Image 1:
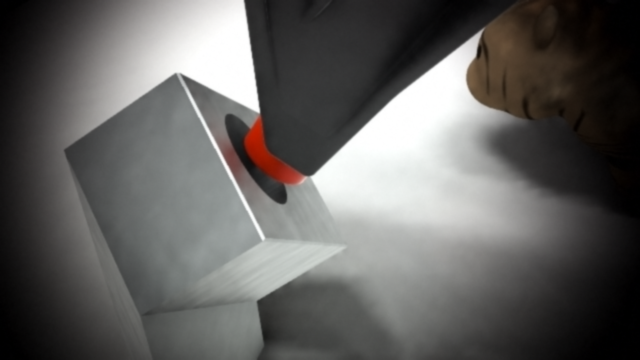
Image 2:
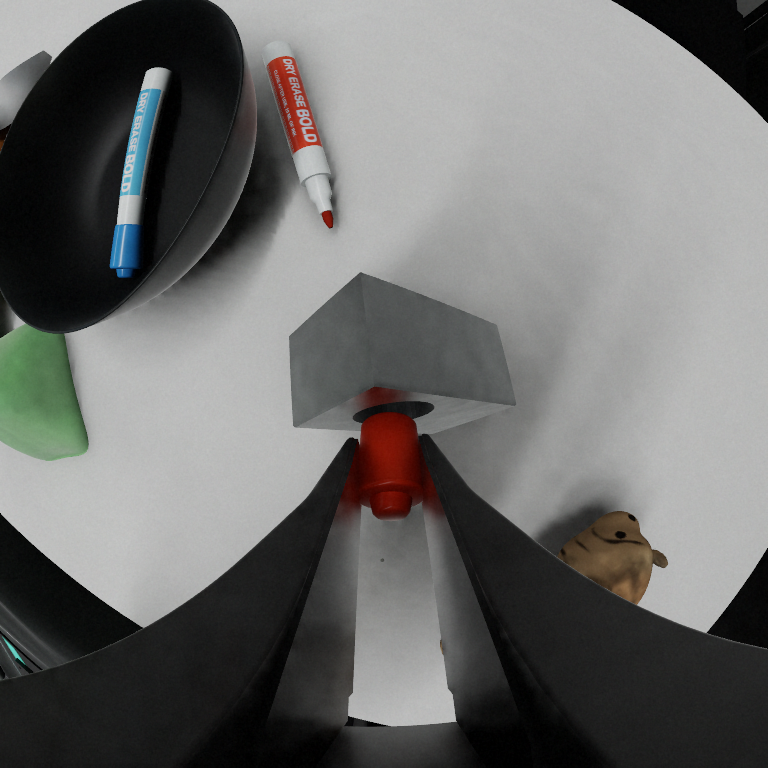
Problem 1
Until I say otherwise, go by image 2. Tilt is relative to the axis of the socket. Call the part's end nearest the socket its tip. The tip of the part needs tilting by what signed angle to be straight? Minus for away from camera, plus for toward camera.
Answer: +22°

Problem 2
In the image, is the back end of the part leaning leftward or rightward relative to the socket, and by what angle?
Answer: Leftward, 5°

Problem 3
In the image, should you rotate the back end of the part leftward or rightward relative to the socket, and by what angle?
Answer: Rightward, 5°

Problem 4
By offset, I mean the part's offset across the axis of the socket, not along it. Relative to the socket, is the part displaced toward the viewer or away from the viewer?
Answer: Away from the viewer

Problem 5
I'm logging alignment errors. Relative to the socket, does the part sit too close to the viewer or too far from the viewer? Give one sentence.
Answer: It sits too far from the viewer.

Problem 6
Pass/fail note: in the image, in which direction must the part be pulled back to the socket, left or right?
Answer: Right

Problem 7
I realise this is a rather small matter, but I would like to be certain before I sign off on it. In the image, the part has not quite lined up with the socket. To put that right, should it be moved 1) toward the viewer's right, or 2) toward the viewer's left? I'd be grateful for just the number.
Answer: 1
